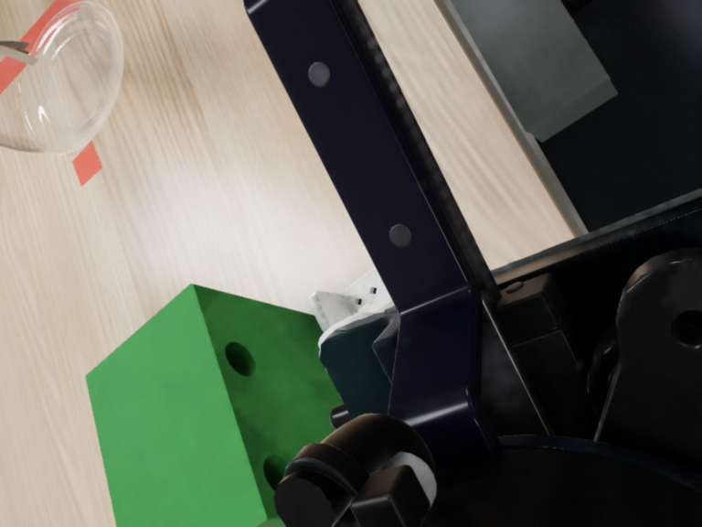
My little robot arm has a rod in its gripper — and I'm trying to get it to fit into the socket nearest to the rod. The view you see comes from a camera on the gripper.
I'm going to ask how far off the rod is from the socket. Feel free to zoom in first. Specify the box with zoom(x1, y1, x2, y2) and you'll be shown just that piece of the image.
zoom(210, 367, 370, 527)
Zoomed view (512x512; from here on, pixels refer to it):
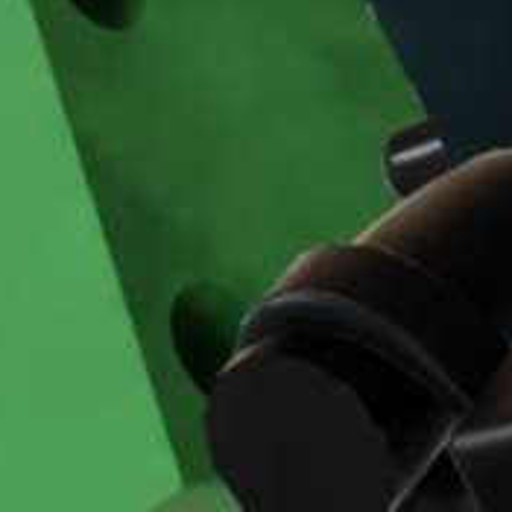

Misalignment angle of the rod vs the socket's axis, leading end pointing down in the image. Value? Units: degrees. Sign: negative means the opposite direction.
-13

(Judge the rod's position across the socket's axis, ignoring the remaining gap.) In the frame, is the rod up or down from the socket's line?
It's up from the line in the frame.

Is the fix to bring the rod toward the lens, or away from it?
Away from the lens, 2 mm.

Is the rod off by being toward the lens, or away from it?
Toward the lens, 2 mm.

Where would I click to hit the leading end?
(393, 171)

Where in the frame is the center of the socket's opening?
(222, 346)

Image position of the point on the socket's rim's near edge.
(185, 372)

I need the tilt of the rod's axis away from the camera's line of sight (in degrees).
59 deg

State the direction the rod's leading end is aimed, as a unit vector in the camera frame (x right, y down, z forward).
[-0.83, 0.37, 0.43]

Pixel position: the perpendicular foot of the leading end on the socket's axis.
(429, 208)

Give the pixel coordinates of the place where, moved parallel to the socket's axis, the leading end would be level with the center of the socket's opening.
(187, 312)
